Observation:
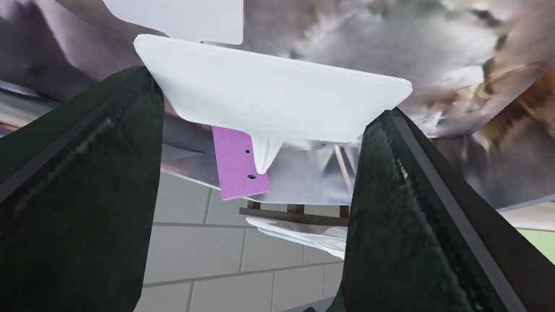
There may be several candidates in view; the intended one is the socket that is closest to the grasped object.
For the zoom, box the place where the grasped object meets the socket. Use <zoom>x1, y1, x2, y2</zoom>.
<zoom>210, 120, 310, 220</zoom>
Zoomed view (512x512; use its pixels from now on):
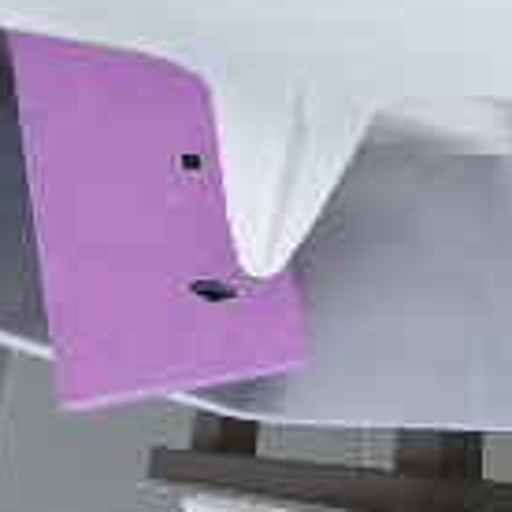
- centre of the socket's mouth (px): (213, 289)
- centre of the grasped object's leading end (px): (258, 272)
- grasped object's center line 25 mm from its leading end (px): (270, 217)
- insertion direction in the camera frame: [-0.12, 0.26, 0.96]
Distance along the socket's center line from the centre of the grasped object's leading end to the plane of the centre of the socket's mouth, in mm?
Can't tell exactly from nearly end-on: about 21 to 38 mm. A look from the side would settle it.
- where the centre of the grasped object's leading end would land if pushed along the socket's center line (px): (253, 298)
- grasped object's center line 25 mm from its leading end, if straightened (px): (267, 234)
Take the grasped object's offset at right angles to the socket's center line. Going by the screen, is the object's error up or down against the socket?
The error is down on the screen.
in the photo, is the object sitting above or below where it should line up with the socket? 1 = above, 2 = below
2
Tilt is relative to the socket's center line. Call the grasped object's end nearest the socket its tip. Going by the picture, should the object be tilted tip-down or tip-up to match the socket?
tip-up
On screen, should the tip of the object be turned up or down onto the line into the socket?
up
